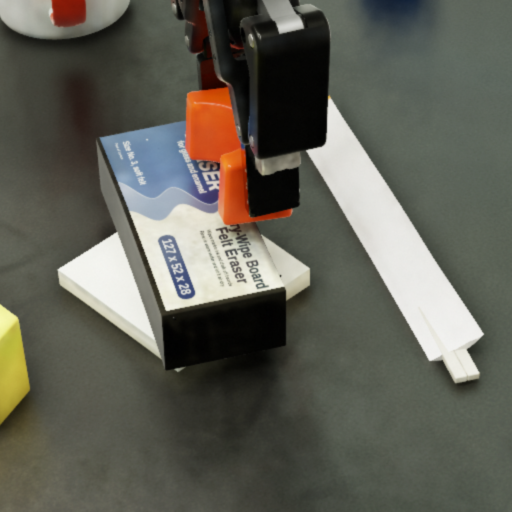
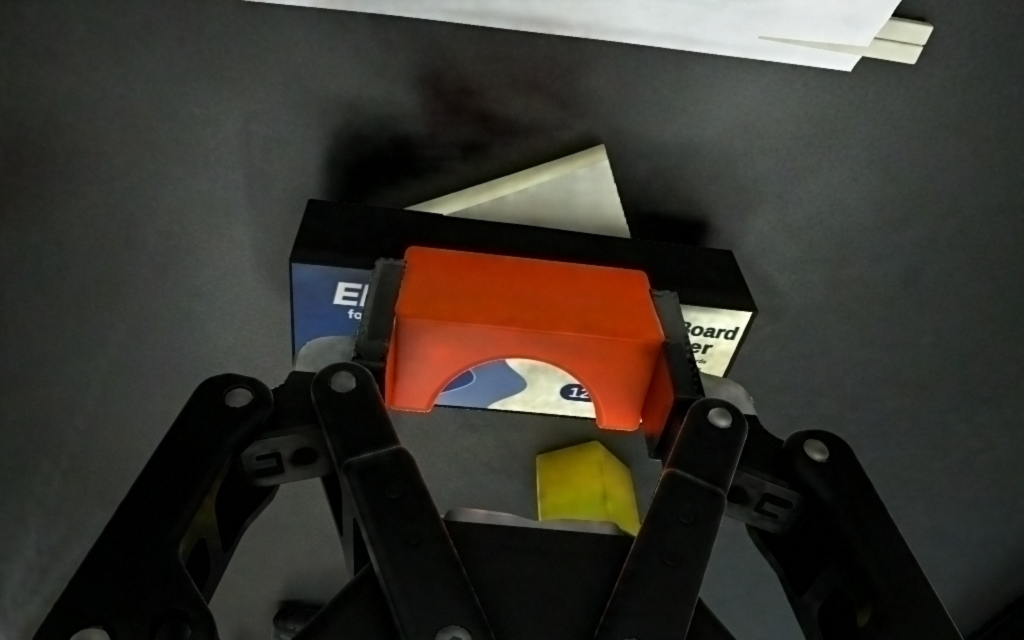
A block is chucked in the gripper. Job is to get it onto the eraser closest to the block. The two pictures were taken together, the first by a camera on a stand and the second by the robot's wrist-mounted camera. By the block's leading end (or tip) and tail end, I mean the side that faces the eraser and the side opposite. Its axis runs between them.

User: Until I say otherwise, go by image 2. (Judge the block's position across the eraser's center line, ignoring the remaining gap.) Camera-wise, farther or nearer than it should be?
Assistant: Nearer
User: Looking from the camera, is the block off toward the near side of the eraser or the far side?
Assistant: Near side
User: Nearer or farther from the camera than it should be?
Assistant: nearer
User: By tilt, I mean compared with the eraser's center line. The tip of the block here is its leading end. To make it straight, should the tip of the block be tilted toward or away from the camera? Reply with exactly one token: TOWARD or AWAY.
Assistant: TOWARD
